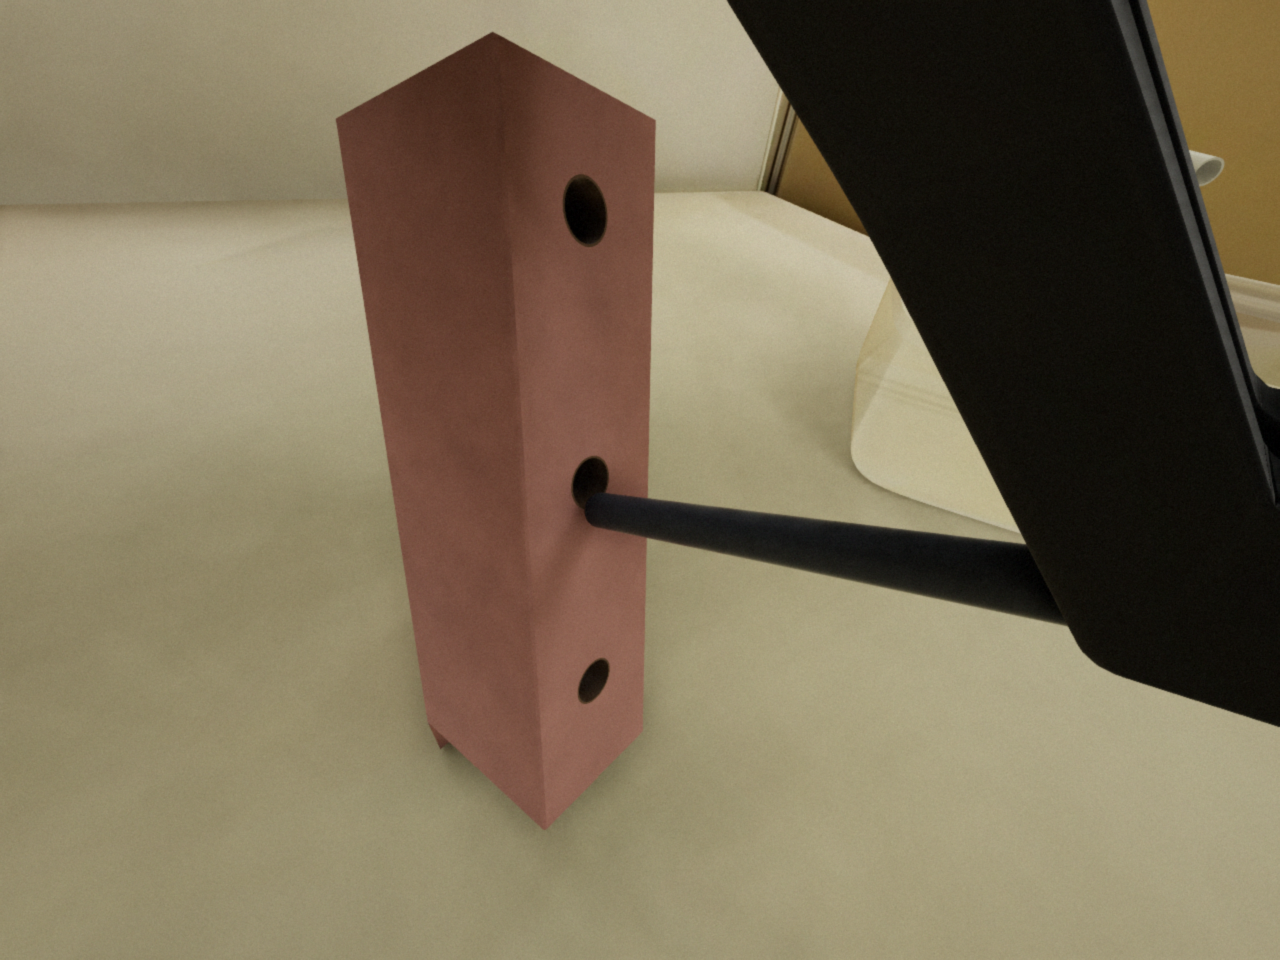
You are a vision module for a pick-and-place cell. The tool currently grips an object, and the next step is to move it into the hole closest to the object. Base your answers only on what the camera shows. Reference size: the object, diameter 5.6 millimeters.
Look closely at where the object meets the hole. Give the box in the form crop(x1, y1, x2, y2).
crop(480, 390, 760, 670)
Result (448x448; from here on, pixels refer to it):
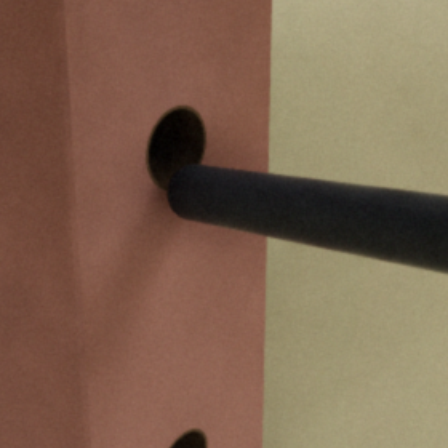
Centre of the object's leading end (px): (188, 191)
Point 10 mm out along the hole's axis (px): (255, 170)
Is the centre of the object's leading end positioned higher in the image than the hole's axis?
No
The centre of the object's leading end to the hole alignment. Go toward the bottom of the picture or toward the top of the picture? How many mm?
Up, 3.8 mm
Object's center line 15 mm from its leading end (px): (295, 209)
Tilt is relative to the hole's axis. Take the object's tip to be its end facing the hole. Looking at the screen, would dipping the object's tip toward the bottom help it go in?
No
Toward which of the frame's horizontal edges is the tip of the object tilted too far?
Toward the bottom edge
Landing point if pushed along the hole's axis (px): (171, 185)
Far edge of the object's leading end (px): (209, 196)
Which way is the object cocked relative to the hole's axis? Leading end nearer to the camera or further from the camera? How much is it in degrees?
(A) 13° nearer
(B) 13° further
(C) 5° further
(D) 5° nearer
B
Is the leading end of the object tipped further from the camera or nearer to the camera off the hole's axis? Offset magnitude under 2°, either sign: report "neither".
Further
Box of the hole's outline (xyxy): [148, 108, 203, 186]
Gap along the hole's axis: 2.4 mm
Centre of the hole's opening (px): (177, 147)
